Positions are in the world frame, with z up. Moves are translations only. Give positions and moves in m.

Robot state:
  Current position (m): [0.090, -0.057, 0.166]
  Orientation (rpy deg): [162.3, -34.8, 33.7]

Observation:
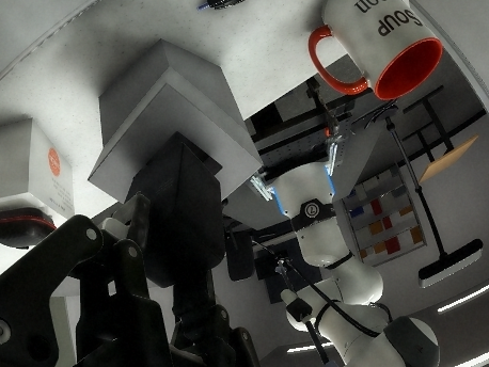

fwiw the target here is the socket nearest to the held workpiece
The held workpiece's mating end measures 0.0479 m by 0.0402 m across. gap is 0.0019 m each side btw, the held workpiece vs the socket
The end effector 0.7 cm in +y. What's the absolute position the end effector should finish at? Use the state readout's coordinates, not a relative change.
[0.090, -0.050, 0.166]
